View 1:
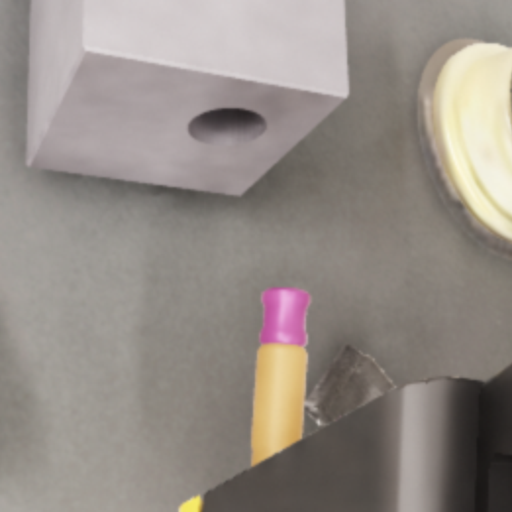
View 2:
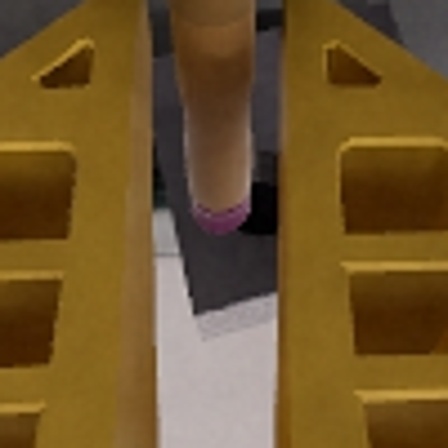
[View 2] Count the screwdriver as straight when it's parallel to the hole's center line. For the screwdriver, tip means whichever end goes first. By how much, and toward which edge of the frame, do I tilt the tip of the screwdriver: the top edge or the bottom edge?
8.6° toward the top edge
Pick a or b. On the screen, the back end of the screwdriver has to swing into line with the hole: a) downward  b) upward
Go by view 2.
a
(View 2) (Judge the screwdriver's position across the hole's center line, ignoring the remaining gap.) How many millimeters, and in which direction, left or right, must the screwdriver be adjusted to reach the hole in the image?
5.7 mm, right
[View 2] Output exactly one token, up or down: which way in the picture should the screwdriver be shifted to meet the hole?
up
